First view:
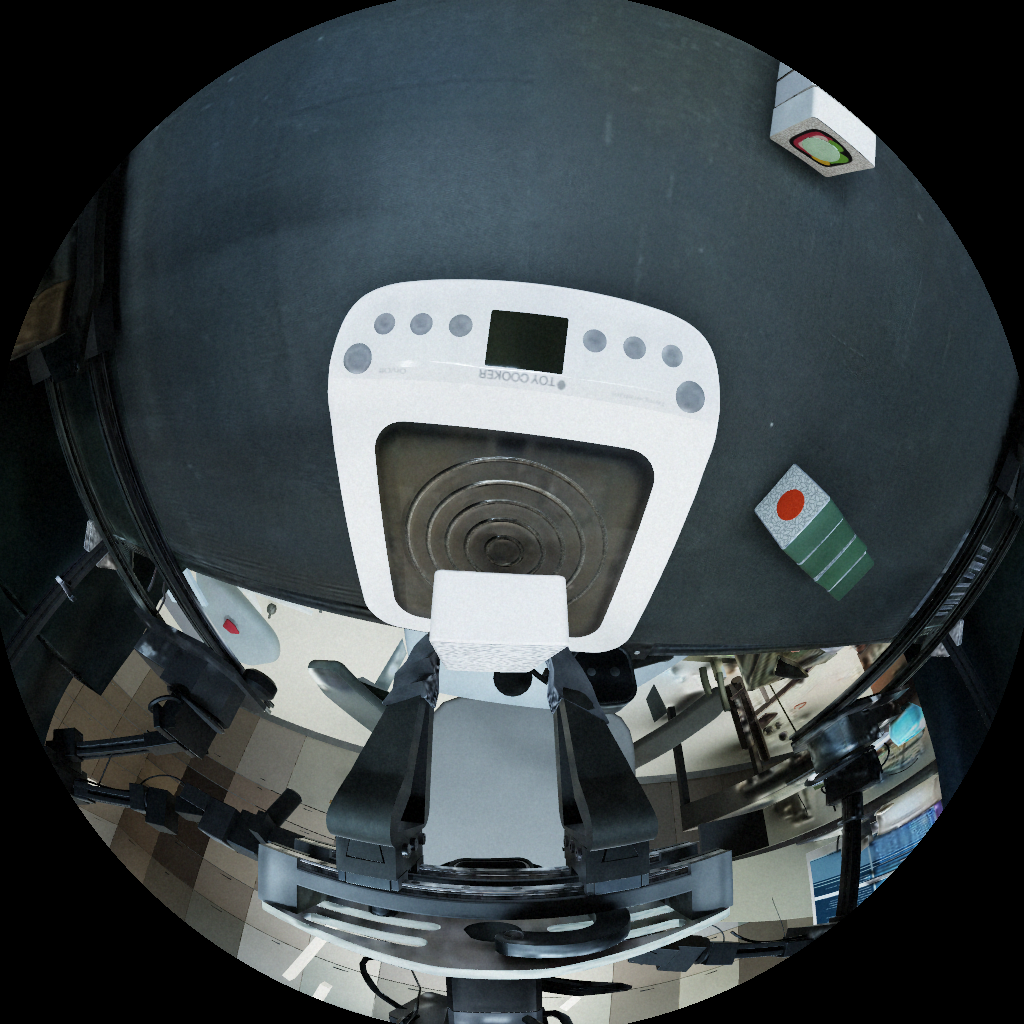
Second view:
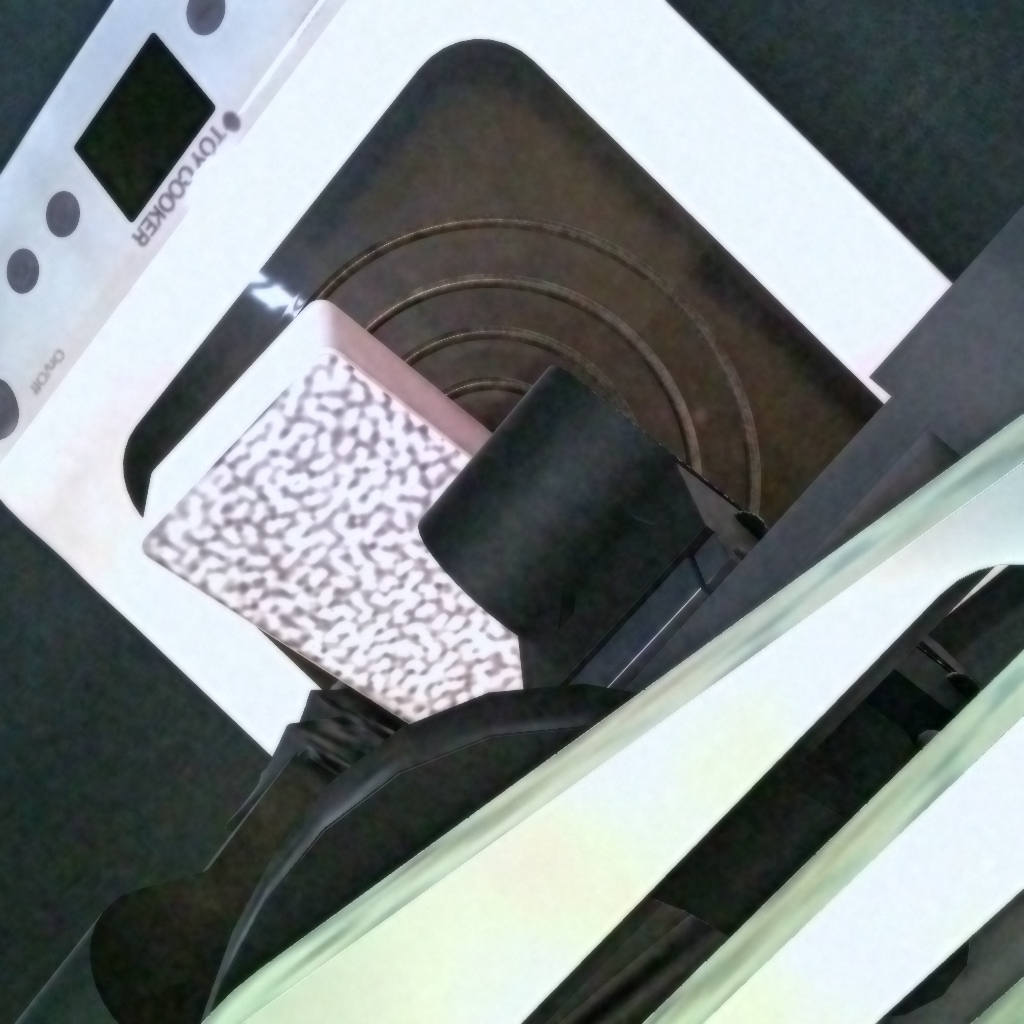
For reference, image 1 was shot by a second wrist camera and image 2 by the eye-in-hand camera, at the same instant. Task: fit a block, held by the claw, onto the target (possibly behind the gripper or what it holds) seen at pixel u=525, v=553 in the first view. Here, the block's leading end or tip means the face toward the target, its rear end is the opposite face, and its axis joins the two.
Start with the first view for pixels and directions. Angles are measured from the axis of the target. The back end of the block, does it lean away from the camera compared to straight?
Yes
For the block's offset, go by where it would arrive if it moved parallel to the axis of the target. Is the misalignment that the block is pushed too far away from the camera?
No
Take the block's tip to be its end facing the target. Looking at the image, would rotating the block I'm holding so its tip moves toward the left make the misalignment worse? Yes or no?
Yes
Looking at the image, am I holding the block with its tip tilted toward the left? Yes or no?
Yes
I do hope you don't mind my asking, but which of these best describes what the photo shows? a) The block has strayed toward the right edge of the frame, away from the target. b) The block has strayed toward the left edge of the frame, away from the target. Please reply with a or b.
b
